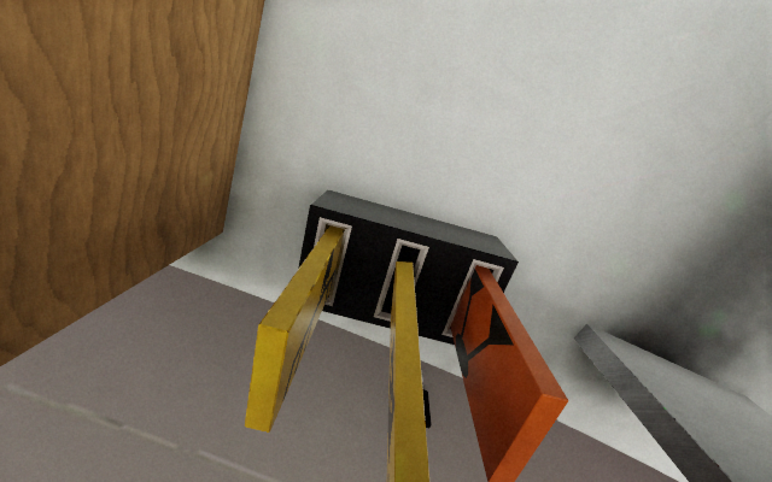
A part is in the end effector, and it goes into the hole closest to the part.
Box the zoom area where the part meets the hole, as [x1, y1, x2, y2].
[240, 92, 630, 482]
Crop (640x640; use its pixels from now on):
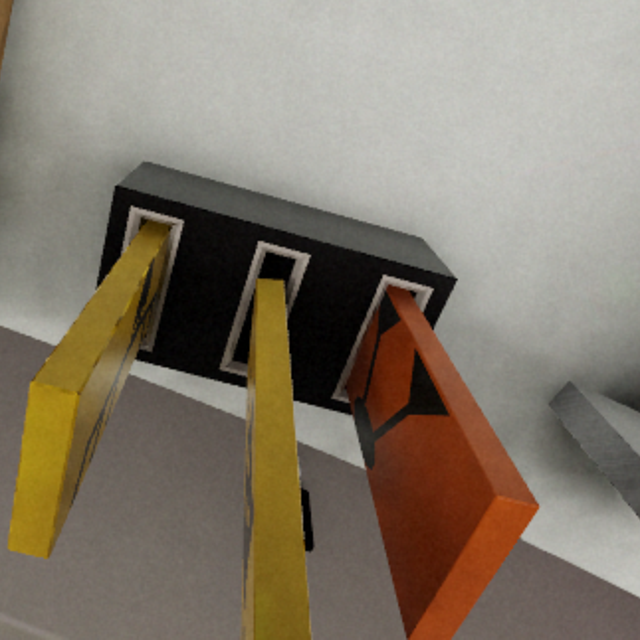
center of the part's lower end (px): [264, 330]
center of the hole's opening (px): [262, 315]
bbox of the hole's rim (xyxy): [227, 248, 301, 374]
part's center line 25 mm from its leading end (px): [265, 404]
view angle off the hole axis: 29°
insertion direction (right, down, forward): [0.05, -0.36, 0.93]
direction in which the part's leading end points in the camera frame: [0.03, -0.51, 0.86]
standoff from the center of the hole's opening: 4.8 mm
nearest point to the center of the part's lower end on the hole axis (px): [262, 324]
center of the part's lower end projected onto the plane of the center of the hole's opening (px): [264, 321]
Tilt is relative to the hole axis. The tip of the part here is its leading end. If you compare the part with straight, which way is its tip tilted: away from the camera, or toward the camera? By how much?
Toward the camera, 10 degrees
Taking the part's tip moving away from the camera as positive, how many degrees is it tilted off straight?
-10°
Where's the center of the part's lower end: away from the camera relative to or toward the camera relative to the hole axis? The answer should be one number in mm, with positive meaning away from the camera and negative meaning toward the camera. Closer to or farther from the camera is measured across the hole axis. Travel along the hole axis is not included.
2.1
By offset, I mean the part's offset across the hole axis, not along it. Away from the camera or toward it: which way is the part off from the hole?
away
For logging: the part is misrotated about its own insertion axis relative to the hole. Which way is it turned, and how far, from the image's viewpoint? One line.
counterclockwise 11 degrees
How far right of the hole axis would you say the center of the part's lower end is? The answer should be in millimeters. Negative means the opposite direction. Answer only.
0.5
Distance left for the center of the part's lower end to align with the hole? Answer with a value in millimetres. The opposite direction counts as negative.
0.5
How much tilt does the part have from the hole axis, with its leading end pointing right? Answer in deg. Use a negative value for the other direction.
-1
